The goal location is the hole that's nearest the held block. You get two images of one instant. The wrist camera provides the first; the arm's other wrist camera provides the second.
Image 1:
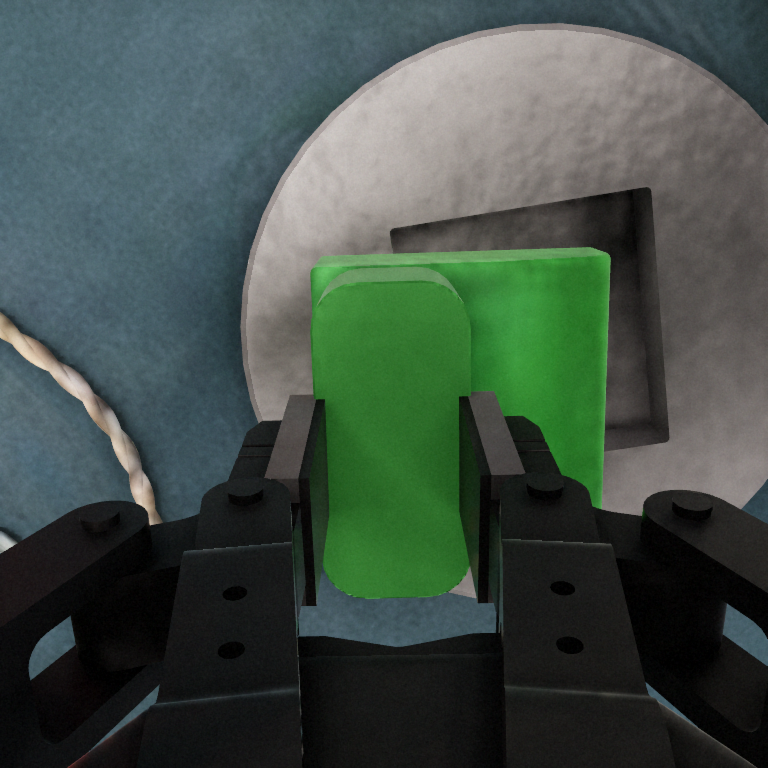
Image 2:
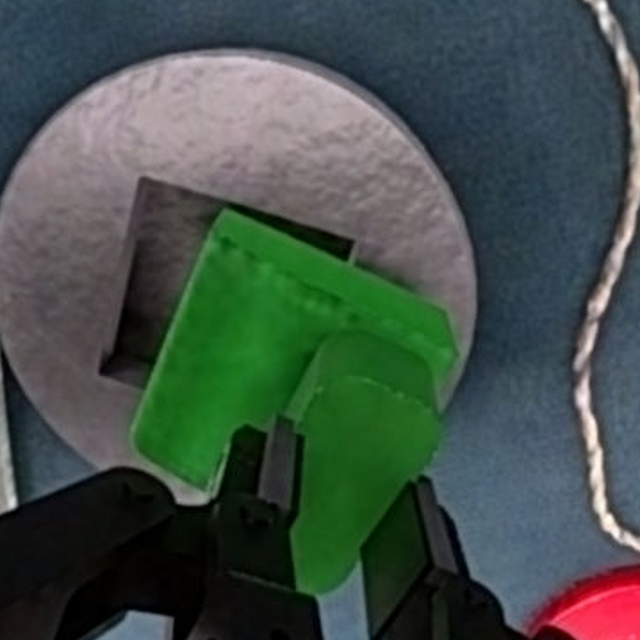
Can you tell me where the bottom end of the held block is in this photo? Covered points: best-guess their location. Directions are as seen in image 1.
(457, 388)
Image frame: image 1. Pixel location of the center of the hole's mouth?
(534, 339)
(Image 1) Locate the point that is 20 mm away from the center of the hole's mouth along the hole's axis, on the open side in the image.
(548, 356)
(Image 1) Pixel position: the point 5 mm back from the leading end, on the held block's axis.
(459, 393)
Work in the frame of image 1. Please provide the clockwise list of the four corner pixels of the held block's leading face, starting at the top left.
(318, 255), (593, 246), (585, 512), (331, 519)
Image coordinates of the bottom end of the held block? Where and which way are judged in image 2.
(287, 360)
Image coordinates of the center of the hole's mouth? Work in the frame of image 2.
(218, 312)
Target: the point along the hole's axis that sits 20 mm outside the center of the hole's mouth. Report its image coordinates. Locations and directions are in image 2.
(206, 340)
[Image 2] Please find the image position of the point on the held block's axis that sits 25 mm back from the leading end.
(277, 408)
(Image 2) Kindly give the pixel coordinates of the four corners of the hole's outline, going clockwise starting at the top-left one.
(139, 173), (361, 242), (291, 435), (97, 374)
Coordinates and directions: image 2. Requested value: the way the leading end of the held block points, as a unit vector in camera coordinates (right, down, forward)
[0.07, -0.44, 0.89]
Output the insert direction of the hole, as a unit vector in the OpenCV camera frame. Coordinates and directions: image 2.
[0.06, -0.43, 0.90]
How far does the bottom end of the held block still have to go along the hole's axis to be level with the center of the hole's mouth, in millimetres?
24 mm
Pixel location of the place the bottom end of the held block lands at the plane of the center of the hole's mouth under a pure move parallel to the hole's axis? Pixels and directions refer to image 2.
(294, 325)
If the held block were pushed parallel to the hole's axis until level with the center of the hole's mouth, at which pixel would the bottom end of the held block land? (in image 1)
(449, 364)
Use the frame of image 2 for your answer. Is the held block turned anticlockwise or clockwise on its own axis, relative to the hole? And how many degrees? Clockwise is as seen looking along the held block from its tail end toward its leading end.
clockwise, 7°
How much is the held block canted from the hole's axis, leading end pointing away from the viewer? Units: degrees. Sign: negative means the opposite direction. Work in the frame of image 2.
-1
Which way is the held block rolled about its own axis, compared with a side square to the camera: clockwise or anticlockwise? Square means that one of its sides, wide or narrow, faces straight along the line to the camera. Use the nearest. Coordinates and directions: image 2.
clockwise
